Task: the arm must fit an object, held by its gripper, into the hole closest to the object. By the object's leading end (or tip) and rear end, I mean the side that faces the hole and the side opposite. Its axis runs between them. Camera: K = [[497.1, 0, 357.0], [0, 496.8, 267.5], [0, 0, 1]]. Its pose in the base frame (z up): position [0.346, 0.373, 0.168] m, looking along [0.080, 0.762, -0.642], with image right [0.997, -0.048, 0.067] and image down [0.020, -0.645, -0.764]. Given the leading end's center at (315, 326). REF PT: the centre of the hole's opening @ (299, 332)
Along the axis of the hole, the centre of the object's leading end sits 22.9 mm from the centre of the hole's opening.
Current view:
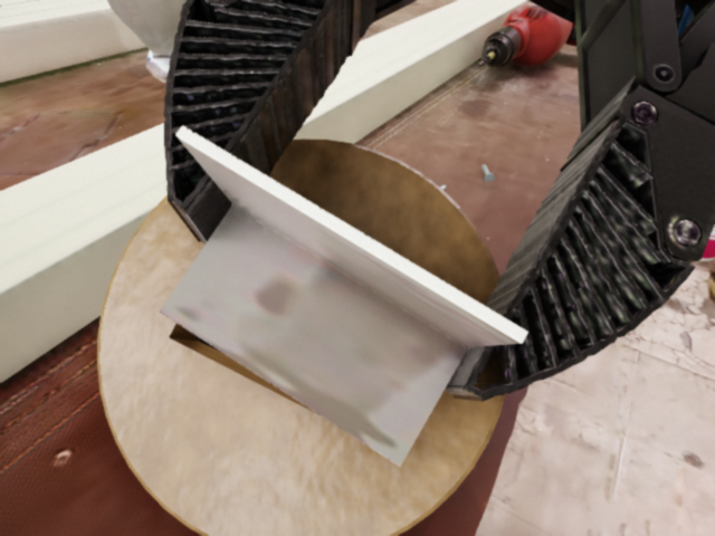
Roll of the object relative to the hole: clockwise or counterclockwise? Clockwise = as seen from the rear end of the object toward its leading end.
clockwise

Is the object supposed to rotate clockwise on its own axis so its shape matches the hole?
no

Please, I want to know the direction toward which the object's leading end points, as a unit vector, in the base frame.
[0.09, 0.64, -0.76]

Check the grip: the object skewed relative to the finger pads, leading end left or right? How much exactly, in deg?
0°

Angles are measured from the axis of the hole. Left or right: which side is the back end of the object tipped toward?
Right

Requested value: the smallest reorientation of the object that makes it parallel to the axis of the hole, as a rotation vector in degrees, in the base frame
[-1, -2, -2]

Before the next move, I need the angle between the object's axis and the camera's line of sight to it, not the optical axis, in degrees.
6

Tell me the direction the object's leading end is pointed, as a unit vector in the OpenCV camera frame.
[0.00, 0.17, 0.98]

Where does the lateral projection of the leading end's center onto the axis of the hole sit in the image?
(280, 326)

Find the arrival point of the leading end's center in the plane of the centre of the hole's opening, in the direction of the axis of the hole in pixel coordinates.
(328, 332)
